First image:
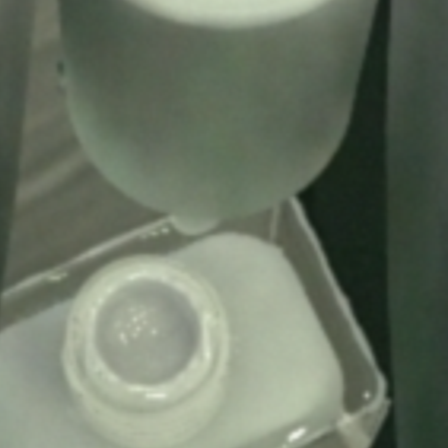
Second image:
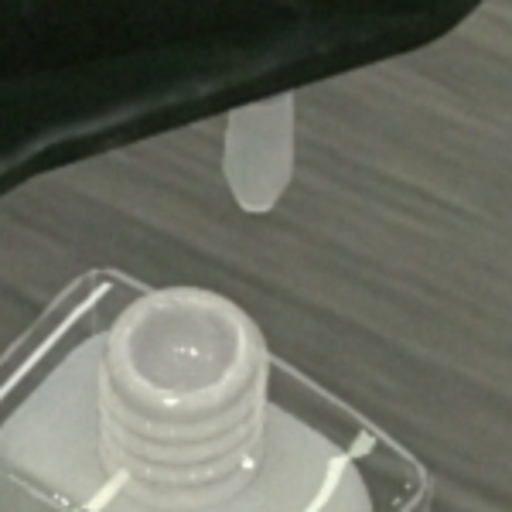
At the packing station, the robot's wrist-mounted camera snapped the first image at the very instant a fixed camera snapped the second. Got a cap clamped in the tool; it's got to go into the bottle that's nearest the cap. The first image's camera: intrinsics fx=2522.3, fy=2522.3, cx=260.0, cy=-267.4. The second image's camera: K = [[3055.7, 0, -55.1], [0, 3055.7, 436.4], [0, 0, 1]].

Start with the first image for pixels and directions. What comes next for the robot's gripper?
Move the cap 3.6 mm left and 3.1 mm down in the image. Then guide it straight in.
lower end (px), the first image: (199, 217)
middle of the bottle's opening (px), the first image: (146, 330)
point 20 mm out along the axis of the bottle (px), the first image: (143, 257)
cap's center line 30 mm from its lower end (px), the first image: (211, 62)
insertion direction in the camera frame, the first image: [-0.03, 0.44, 0.90]
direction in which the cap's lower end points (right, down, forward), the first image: [-0.04, 0.45, 0.89]
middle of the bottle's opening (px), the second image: (183, 344)
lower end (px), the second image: (255, 199)
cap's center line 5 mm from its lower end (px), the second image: (258, 150)
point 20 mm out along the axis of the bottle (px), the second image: (186, 161)
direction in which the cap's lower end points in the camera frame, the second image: [0.04, 0.55, 0.84]
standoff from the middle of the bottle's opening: 18.3 mm
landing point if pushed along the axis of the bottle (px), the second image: (247, 365)
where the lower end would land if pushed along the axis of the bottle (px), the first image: (197, 287)
